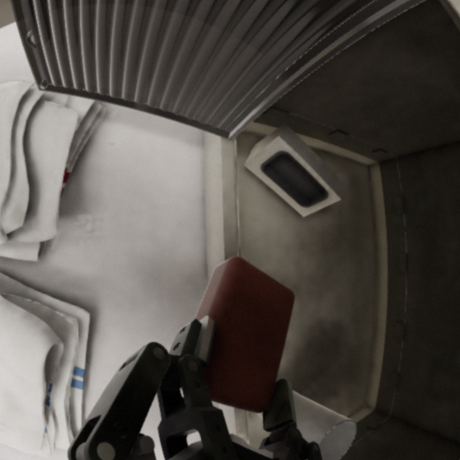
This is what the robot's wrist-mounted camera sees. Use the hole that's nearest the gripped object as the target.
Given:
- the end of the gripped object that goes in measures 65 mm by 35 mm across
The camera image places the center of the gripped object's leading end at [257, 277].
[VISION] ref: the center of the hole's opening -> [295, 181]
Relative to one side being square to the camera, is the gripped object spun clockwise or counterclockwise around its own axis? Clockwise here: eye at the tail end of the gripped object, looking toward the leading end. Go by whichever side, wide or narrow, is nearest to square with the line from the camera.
Clockwise
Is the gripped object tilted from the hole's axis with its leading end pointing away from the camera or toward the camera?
Away
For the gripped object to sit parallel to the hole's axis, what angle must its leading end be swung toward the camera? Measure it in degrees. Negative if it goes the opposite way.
3
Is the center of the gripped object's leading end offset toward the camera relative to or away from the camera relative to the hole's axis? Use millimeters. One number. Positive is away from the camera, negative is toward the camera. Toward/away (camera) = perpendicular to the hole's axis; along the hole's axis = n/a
6.1
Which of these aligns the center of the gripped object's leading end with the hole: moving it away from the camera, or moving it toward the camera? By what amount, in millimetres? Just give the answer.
Toward, 6.1 mm
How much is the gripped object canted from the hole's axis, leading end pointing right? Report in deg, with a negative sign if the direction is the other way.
-3
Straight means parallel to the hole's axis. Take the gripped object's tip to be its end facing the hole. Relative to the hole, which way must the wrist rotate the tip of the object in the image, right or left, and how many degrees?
Right, 3 degrees
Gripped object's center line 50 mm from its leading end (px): [239, 336]
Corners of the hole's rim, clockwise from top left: [260, 168], [284, 150], [329, 194], [303, 207]
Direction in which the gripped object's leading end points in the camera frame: [0.27, -0.80, 0.54]
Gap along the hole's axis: 114.2 mm
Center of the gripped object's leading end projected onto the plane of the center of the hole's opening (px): [289, 184]
